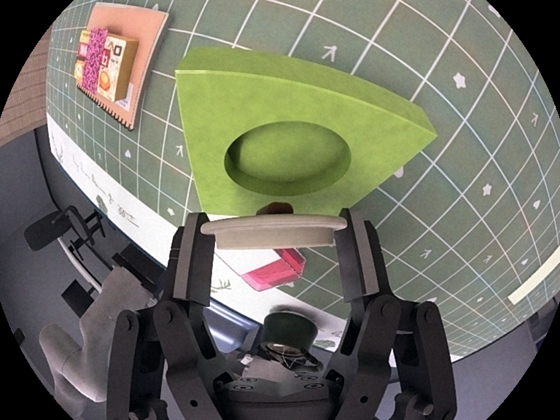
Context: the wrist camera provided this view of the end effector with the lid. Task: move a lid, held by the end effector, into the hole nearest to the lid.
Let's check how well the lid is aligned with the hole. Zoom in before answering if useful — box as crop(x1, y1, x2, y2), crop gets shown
crop(100, 0, 420, 320)
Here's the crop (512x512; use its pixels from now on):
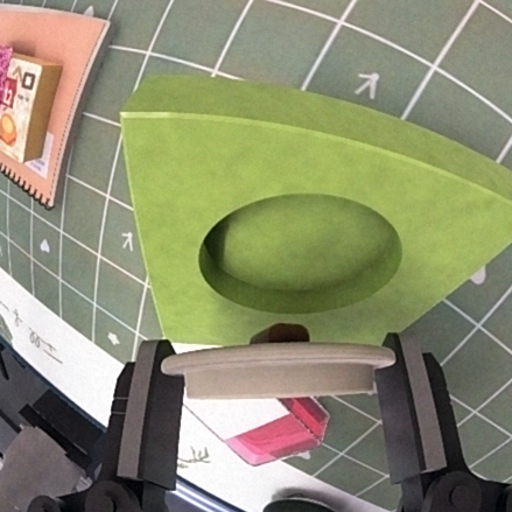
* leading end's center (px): (277, 329)
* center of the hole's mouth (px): (301, 268)
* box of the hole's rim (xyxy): [198, 193, 402, 314]
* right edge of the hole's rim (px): (398, 267)
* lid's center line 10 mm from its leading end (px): (278, 366)
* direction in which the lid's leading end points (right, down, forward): [-0.04, -0.98, 0.18]
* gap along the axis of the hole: 21.5 mm
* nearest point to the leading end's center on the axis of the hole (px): (304, 333)
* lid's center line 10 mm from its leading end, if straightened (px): (277, 364)
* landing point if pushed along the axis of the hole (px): (276, 263)

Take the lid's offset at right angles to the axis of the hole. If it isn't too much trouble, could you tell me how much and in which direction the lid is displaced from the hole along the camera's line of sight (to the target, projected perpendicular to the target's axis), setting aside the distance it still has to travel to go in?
3.5 mm toward the camera

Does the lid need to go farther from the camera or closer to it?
Farther from the camera, by 3.5 mm.

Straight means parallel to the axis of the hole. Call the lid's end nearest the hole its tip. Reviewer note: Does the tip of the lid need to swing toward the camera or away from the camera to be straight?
The tip needs to swing 12° away from the camera.

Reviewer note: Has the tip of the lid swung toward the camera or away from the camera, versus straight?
The tip has swung 12° toward the camera.
